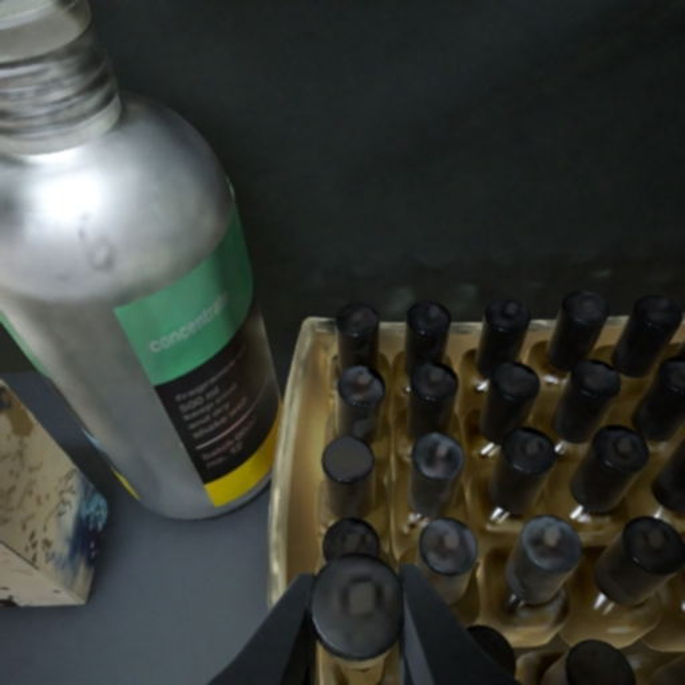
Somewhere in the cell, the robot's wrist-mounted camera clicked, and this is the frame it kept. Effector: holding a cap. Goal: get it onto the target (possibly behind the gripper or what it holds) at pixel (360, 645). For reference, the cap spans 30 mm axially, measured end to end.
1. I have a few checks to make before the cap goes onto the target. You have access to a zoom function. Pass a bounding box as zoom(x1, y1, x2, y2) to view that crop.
zoom(230, 455, 460, 685)
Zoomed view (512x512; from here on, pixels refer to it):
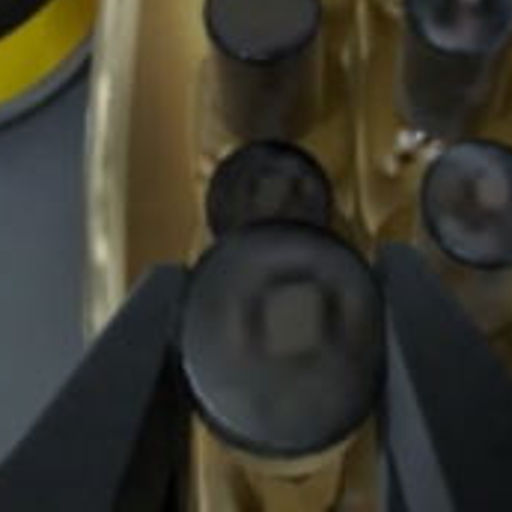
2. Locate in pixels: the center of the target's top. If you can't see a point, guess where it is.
(289, 423)
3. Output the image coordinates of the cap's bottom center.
(284, 375)
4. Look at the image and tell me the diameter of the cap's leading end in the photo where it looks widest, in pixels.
197 px
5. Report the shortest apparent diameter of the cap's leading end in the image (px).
178 px
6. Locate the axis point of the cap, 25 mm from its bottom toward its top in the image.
(282, 339)
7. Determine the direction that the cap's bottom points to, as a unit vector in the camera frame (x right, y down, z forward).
[0.03, 0.51, 0.86]
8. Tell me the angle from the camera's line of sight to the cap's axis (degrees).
5°
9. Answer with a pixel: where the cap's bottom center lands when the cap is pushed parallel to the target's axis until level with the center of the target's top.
(293, 458)
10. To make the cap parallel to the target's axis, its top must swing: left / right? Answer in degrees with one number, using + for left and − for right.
1
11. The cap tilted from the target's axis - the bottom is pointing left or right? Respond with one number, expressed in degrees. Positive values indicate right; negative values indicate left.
-1
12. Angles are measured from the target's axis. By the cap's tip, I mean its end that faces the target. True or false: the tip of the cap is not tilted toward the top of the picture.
False
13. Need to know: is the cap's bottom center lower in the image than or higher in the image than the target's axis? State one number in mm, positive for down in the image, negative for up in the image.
3
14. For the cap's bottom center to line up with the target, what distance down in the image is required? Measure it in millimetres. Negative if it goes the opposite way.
-3
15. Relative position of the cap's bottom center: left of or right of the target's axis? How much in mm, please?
0 mm
